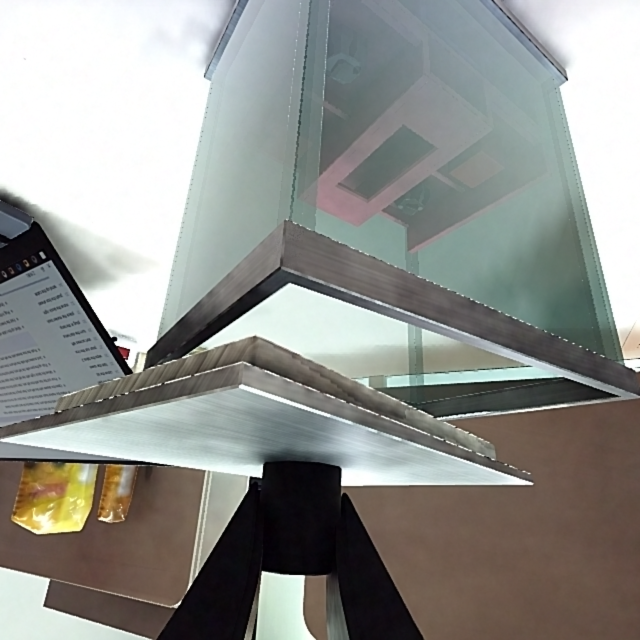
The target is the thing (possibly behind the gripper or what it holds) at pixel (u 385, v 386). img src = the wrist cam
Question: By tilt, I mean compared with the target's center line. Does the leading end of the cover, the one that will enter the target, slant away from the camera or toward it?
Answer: away
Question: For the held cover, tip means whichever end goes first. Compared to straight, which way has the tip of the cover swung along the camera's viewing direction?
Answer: Away from the camera
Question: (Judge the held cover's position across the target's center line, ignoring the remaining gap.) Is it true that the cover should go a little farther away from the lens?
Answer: Yes
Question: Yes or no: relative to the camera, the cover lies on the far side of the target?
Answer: No
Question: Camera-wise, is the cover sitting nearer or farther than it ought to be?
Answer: nearer
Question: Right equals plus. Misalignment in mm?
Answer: -22.4 mm
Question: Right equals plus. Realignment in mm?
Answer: 22.4 mm
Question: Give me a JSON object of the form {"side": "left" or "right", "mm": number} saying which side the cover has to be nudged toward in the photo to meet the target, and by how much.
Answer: {"side": "right", "mm": 22.4}
